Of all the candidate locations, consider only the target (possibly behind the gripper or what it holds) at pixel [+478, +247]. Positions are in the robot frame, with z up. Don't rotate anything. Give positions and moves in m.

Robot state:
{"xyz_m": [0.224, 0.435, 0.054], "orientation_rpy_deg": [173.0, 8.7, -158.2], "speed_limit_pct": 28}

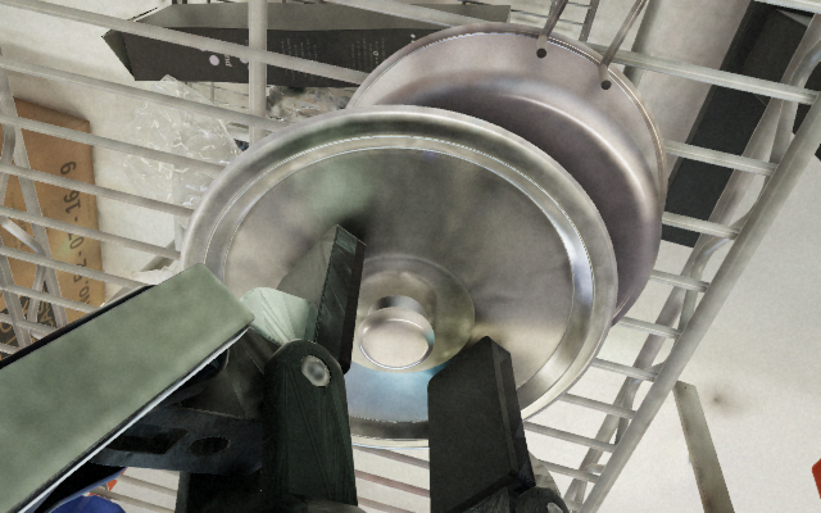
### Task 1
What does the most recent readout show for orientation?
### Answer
[173.0, 8.7, -158.2]

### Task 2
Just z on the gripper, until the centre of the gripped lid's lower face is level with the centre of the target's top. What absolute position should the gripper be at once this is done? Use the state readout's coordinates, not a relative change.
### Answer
[0.224, 0.435, 0.033]
